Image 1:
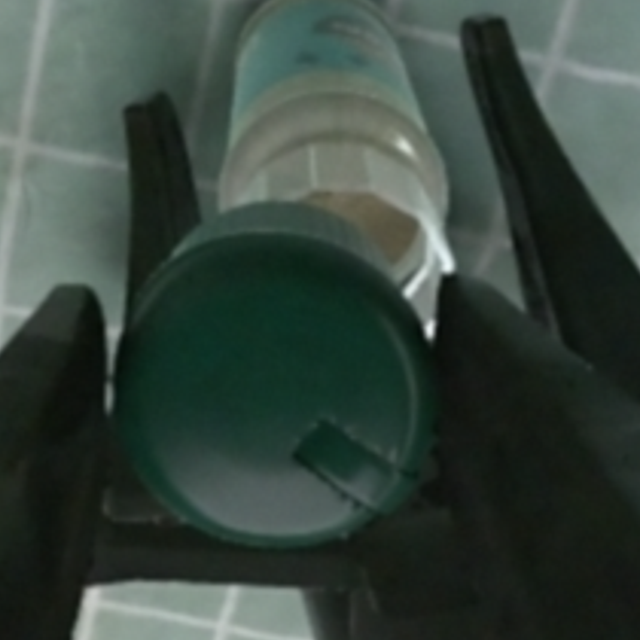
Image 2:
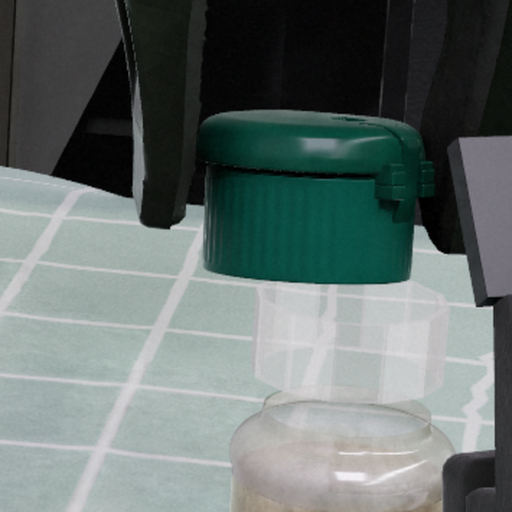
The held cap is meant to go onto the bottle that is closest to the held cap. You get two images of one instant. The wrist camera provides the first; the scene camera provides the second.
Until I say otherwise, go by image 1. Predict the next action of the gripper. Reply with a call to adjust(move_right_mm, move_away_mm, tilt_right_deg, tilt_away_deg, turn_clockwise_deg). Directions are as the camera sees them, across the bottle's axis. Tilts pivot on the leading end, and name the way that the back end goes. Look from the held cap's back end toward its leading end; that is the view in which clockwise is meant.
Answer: adjust(8.2, -2.1, -1, 10, 0)
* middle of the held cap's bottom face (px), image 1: (278, 319)
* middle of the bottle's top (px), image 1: (337, 285)
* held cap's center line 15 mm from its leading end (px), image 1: (277, 371)
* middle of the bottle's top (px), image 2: (352, 297)
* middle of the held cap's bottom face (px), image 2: (306, 273)
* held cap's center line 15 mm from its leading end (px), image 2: (310, 180)
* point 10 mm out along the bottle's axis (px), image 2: (356, 237)
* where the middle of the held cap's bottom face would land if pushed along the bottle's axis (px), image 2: (304, 300)
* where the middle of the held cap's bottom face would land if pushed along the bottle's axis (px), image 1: (278, 301)
